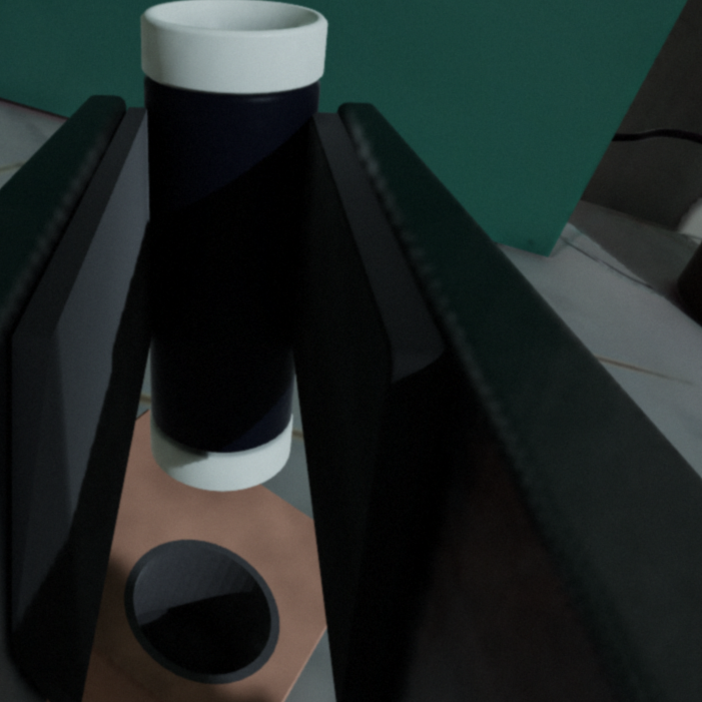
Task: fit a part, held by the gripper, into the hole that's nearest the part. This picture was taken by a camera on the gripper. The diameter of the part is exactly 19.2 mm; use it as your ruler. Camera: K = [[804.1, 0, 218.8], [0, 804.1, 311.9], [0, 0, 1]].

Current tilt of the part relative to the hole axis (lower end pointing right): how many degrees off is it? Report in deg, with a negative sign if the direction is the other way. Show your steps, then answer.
Lower end at (220, 445)
50 mm back along its center line: (232, 81)
If it were straight, that would be at (360, 113)
The difference has a component of 131.3 px left
At about 9.38 px/mm, that's 131.3 / 9.38 = 14.0 mm
Its tail end leans asin(14.0 / 50) = 16° that way, so its lower end points right
Answer: 16
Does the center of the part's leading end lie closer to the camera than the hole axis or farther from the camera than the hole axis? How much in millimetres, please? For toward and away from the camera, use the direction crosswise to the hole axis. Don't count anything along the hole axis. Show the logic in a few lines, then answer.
Lower end at (220, 445), hole at (203, 606)
Gap along the axis ≈ 22.6 mm
Pushed straight in, it lands at (177, 547)
Its miss has a component of 41.2 px farther from the camera
Scale that way ≈ 5.42 px/mm
Offset = 41.2 / 5.42 = 7.6 mm
Answer: 7.6 mm farther
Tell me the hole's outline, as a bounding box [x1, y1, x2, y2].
[133, 546, 270, 674]
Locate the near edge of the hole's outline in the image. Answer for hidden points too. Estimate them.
(178, 665)
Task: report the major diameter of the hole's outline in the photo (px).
145
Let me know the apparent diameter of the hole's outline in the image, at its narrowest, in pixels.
118
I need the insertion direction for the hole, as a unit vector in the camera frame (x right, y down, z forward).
[-0.29, 0.78, 0.55]
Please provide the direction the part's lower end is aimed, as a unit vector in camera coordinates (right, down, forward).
[-0.02, 0.86, 0.50]
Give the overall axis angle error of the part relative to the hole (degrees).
16
